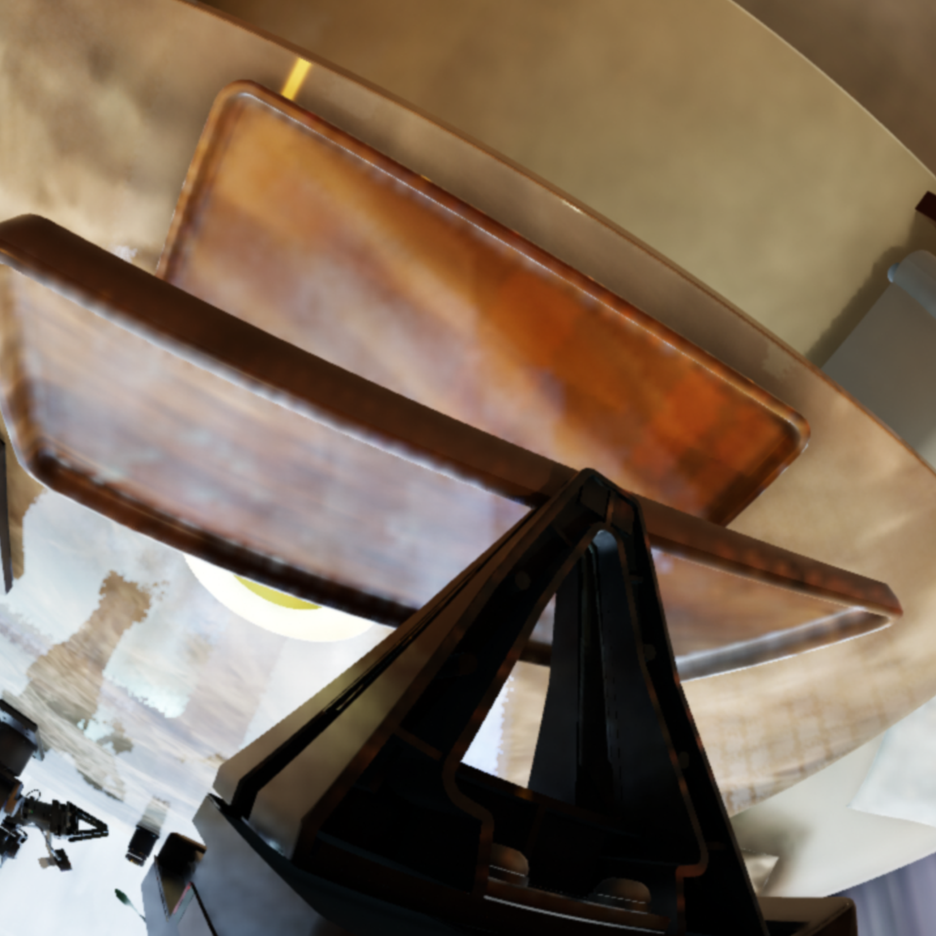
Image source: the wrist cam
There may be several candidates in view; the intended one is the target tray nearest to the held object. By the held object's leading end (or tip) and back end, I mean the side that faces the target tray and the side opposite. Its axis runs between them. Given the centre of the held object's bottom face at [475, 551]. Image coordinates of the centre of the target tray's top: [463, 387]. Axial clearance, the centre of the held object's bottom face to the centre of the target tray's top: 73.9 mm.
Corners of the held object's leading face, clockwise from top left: [14, 191], [897, 583], [660, 657], [46, 442]
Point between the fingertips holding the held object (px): [598, 507]
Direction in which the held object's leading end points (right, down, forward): [0.11, -0.72, 0.68]
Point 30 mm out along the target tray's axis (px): [448, 436]
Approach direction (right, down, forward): [0.11, -0.42, 0.90]
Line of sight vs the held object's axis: 69 degrees
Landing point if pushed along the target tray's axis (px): [504, 400]

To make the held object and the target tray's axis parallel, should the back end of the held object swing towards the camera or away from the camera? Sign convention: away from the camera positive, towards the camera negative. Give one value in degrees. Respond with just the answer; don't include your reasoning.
-22

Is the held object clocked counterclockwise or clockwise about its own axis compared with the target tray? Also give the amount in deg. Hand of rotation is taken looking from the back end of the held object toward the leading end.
Clockwise, 3 degrees

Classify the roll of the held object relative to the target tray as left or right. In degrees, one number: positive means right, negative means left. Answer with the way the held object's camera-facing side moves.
3

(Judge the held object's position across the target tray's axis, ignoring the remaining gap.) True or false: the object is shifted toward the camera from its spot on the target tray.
False

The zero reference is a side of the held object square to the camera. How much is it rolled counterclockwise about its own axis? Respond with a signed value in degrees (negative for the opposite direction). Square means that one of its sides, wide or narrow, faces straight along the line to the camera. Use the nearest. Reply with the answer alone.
-27
